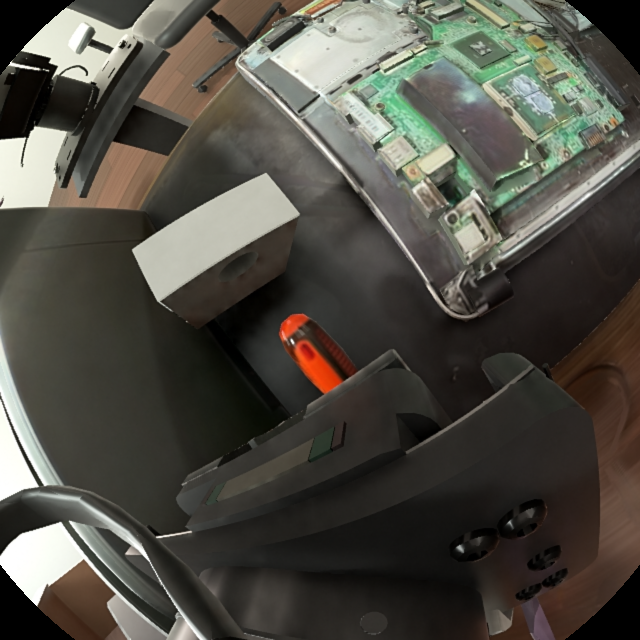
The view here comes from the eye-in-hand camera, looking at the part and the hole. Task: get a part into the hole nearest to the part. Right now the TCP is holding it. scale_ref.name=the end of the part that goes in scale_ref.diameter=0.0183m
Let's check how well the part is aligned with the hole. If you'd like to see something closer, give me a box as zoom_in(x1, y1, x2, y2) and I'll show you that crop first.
zoom_in(130, 190, 380, 440)
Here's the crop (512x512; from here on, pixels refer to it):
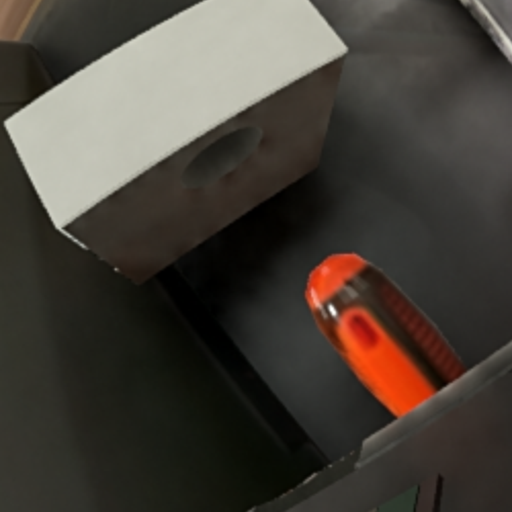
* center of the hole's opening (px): (221, 158)
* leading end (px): (320, 264)
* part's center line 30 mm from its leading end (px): (415, 372)
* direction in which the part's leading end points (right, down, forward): [-0.65, -0.76, -0.09]
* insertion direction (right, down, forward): [-0.59, -0.81, 0.03]
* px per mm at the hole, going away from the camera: 1.7
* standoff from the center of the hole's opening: 29.5 mm
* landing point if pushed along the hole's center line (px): (242, 152)
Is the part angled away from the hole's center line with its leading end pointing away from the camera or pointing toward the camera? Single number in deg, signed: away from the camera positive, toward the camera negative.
-6
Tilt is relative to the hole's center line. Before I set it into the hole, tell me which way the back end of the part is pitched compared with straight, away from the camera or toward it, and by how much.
Away from the camera by 6°
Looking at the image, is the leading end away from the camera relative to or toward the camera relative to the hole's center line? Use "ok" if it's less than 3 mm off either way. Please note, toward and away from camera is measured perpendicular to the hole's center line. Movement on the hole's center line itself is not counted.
away
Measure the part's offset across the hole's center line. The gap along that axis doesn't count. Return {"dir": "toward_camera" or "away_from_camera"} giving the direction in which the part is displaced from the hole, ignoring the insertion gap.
{"dir": "away_from_camera"}
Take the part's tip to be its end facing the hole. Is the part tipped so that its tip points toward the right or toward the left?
Its tip points toward the left.
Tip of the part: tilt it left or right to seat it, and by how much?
Right by 5°
